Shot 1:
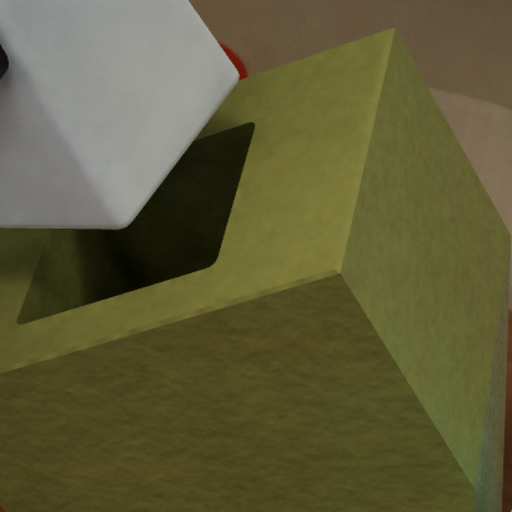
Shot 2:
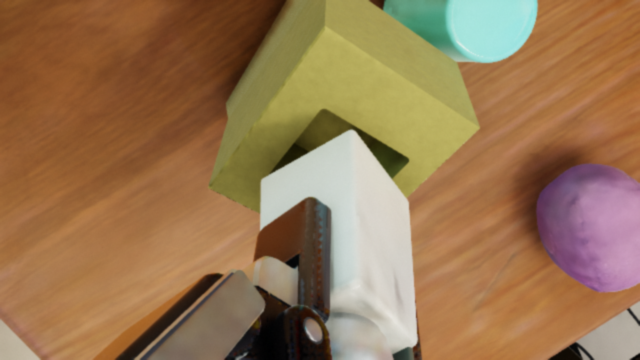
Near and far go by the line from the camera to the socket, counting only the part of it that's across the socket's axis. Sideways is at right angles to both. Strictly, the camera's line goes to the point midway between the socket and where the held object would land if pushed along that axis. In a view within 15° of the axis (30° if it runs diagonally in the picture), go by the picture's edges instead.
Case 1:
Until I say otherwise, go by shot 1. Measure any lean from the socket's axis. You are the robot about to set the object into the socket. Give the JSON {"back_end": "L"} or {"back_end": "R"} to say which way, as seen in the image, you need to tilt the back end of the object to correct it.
{"back_end": "L"}
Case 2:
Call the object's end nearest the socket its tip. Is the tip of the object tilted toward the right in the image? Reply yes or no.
no
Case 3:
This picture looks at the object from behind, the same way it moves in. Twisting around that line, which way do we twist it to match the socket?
Counterclockwise.
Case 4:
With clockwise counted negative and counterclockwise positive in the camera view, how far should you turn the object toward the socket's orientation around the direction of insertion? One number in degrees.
+22°
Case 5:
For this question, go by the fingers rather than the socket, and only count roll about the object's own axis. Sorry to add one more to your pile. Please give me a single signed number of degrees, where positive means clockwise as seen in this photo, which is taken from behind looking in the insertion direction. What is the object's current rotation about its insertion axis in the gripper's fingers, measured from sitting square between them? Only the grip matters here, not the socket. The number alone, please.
9
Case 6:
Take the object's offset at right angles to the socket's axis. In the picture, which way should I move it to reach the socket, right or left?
left
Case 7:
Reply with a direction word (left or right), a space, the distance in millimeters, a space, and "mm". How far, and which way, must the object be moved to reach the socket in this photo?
left 2 mm
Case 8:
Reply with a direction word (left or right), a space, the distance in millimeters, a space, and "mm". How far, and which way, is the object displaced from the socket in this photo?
right 2 mm
